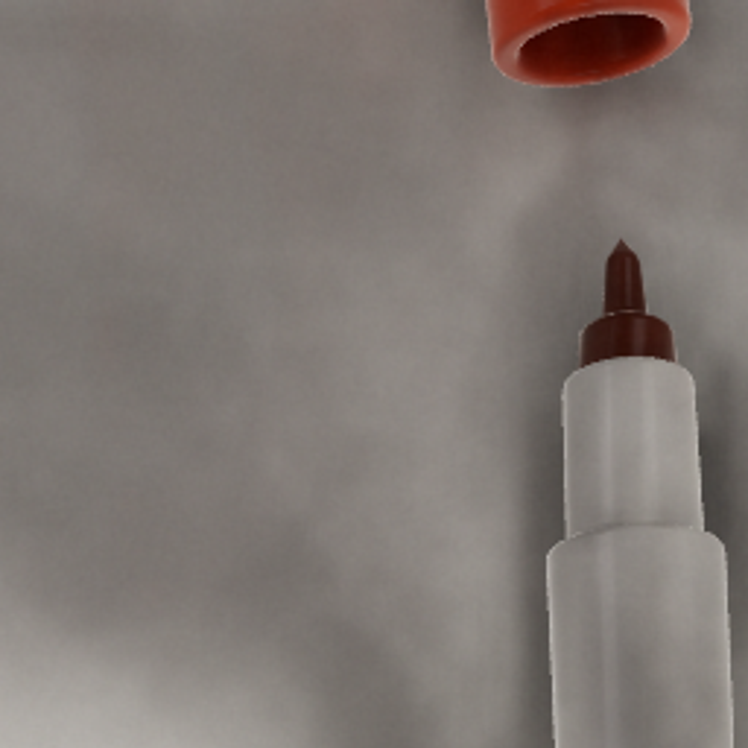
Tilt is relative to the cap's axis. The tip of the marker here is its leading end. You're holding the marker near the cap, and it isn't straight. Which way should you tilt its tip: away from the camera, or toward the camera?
toward
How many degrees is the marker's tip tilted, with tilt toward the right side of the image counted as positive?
5.0°
